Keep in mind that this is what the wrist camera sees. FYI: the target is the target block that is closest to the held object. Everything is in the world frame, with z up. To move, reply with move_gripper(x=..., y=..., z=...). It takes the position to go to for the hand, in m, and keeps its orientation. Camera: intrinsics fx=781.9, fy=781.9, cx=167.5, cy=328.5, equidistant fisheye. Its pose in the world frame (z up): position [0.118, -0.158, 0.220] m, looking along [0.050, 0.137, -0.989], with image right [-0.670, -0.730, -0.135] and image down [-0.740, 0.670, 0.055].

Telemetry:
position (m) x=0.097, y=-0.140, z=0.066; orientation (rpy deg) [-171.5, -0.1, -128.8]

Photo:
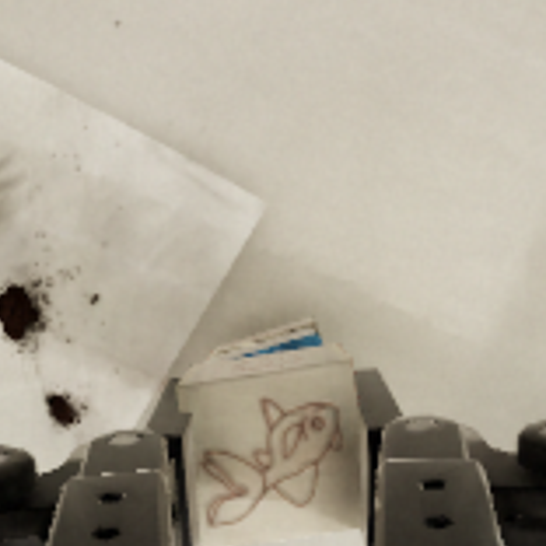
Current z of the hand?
0.066
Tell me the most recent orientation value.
[-171.5, -0.1, -128.8]
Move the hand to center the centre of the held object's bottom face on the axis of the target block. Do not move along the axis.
move_gripper(x=0.097, y=-0.140, z=0.066)
